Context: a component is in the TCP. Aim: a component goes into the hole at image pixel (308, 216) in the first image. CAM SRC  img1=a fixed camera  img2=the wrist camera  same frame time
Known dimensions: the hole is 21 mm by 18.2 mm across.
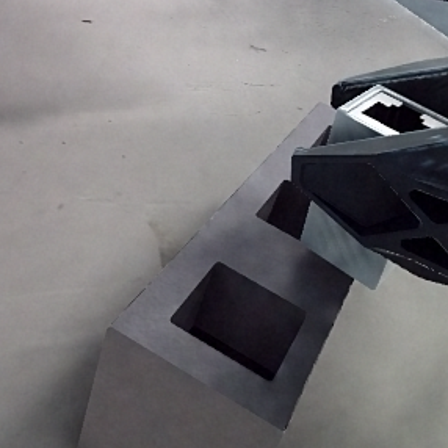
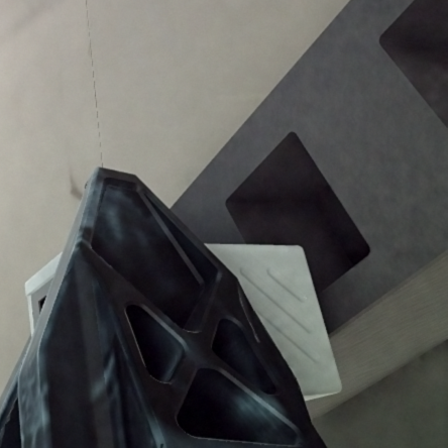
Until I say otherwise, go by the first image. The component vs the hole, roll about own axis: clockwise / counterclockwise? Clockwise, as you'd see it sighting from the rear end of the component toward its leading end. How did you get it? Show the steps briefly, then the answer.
Across its leading end, its midline runs from (318, 225) to (391, 272)
Matched to the hole, that would run from (314, 230) to (395, 266)
So it's rolled about 13° clockwise
Answer: clockwise
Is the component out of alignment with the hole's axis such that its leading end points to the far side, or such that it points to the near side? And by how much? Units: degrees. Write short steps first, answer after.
If it were straight, the component would be seen about 51° from end-on
It's seen about 48° from end-on
Its rear end leans 51 - 48 = 3° to the near side, so its leading end points to the far side
Answer: 3° to the far side
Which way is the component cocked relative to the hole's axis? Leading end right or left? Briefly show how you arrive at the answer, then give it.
Leading end at (354, 248)
30 mm back along its center line: (393, 137)
If it were straight, that would be at (412, 141)
The difference has a component of 18.9 px left
At about 5.21 px/mm, that's 18.9 / 5.21 = 3.6 mm
Its rear end leans asin(3.6 / 30) = 7° that way, so its leading end points right
Answer: right
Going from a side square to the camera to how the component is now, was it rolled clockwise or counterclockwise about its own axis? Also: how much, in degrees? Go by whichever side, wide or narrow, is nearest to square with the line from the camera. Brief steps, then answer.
Across its leading end, its midline runs from (318, 225) to (391, 272)
Square to the camera, that would run from (313, 232) to (396, 263)
So it's rolled about 18° clockwise
Answer: 18° clockwise
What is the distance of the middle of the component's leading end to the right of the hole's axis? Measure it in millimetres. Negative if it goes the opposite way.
+12.5
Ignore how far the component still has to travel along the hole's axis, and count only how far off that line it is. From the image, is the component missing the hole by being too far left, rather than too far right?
No
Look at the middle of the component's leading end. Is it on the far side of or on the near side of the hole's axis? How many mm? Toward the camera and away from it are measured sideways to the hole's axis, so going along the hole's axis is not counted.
7.5 mm to the near side
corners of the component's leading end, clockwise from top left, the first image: (297, 243), (337, 209), (408, 252), (373, 293)
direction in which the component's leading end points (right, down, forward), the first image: [-0.21, 0.81, 0.54]
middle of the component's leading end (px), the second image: (283, 330)
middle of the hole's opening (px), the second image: (289, 224)
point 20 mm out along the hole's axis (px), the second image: (183, 230)
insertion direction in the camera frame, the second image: [0.86, 0.01, 0.51]
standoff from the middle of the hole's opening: 4.0 mm
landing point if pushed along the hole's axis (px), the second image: (303, 326)
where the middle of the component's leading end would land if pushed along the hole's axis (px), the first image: (347, 260)
